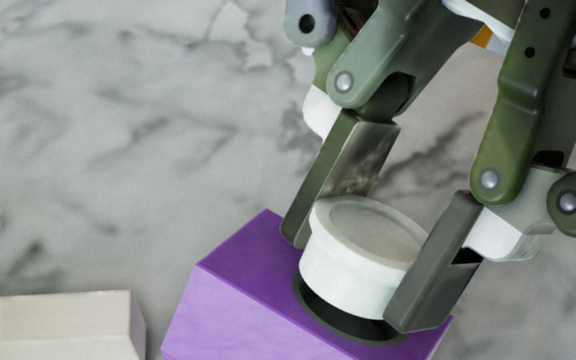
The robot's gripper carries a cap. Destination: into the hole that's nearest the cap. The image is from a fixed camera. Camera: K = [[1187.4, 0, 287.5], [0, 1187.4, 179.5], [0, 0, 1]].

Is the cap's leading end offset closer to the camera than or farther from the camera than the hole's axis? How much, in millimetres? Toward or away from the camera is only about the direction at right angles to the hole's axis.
5 mm closer
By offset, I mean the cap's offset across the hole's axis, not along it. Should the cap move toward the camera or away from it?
away
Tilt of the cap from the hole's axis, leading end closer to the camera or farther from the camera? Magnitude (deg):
2.1° closer
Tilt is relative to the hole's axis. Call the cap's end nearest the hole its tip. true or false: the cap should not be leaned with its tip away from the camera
false
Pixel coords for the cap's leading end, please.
[351, 284]
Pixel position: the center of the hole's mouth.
[352, 303]
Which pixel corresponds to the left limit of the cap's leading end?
[300, 259]
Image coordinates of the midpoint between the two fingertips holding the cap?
[356, 281]
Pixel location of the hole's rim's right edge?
[403, 329]
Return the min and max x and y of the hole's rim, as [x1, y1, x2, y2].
[299, 267, 404, 340]
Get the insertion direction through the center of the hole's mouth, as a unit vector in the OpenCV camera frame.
[-0.36, 0.82, 0.44]
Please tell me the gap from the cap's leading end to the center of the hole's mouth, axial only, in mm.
8
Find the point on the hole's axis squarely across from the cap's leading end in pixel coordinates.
[363, 280]
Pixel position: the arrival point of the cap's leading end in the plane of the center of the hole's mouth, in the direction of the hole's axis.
[339, 307]
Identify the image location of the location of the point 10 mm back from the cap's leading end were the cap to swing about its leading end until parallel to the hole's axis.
[366, 253]
